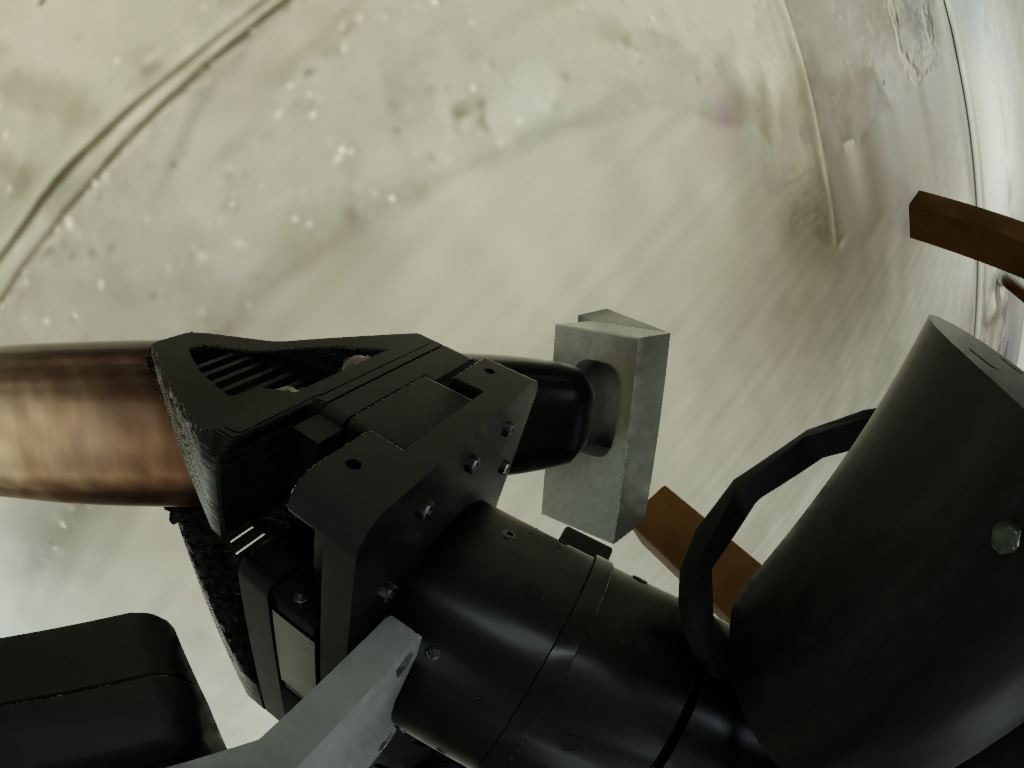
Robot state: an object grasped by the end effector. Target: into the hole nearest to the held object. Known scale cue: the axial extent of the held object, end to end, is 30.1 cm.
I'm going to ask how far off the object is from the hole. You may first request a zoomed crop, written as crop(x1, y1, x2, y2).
crop(490, 310, 680, 500)
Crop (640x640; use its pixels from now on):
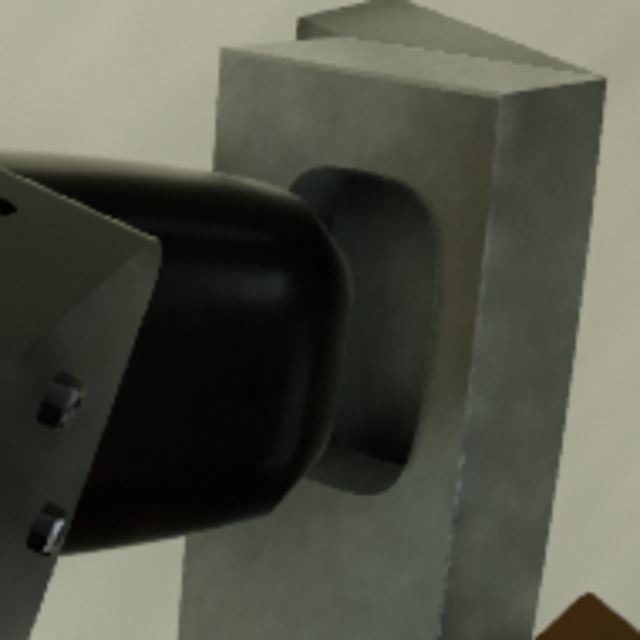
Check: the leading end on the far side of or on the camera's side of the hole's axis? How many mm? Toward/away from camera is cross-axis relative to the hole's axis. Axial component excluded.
camera's side, 2.1 mm
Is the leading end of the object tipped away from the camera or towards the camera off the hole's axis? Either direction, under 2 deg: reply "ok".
towards
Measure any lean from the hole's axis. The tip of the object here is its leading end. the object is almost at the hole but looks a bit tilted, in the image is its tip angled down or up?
its tip is angled down.
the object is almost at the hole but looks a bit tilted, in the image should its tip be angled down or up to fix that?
its tip should be angled up.
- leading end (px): [314, 349]
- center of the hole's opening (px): [345, 333]
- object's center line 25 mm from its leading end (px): [134, 356]
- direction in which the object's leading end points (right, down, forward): [0.88, 0.00, 0.47]
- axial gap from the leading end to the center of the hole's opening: 10.5 mm
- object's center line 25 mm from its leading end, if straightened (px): [186, 392]
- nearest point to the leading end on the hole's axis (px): [298, 349]
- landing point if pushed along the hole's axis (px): [360, 332]
